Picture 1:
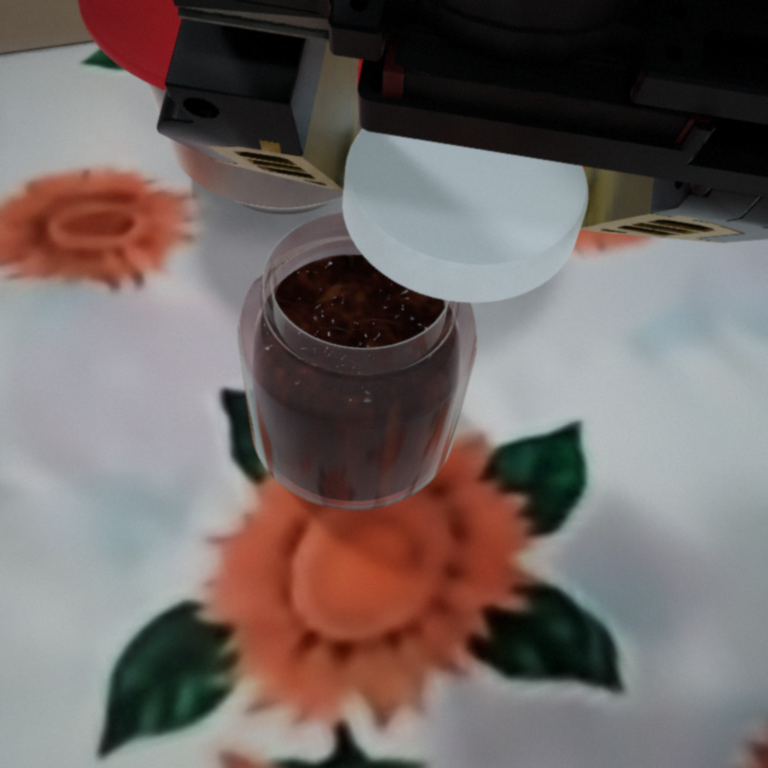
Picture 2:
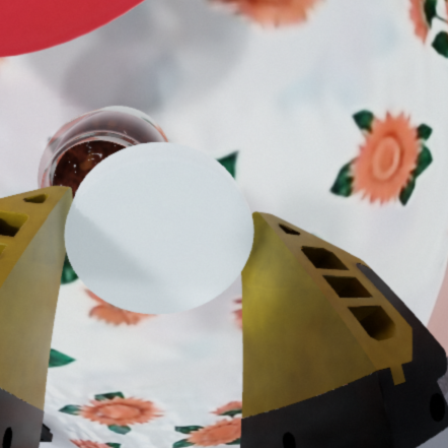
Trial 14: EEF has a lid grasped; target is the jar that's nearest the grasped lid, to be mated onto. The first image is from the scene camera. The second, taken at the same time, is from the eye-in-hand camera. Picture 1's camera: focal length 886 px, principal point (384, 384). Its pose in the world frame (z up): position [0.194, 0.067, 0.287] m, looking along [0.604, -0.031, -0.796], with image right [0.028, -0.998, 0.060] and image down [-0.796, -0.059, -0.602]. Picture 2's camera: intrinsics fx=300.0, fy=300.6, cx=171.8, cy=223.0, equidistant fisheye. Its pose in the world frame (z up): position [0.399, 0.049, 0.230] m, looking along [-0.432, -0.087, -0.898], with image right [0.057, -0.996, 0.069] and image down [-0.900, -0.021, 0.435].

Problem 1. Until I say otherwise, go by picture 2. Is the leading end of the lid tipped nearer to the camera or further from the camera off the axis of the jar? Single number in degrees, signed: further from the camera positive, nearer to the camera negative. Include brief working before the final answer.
If it were straight, the lid would be seen about 27° from end-on
It's seen about 32° from end-on
Its back end leans 32 - 27 = 5° further from the camera, so its leading end points nearer to the camera
Answer: -5
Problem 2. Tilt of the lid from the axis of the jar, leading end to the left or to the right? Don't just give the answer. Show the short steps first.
Leading end at (158, 229)
10 mm back along its center line: (160, 247)
If it were straight, that would be at (159, 245)
The difference has a component of 1.0 px to the right
At about 3.43 px/mm, that's 1.0 / 3.43 = 0.3 mm
Its back end leans asin(0.3 / 10) = 2° that way, so its leading end points to the left
Answer: left
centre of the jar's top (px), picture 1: (361, 276)
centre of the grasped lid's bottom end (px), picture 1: (461, 207)
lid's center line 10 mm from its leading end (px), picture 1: (467, 177)
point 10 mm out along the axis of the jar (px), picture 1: (363, 248)
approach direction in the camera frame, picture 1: [-0.06, 0.60, 0.80]
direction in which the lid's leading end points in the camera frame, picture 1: [-0.07, 0.52, 0.85]
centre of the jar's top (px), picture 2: (99, 199)
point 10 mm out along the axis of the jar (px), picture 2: (95, 209)
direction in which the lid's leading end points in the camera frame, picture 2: [-0.08, -0.52, 0.85]
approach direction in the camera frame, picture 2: [-0.07, -0.43, 0.90]
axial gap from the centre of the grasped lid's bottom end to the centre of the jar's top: 25.3 mm
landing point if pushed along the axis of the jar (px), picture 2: (157, 200)
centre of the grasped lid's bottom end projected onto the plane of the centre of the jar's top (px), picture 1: (448, 281)
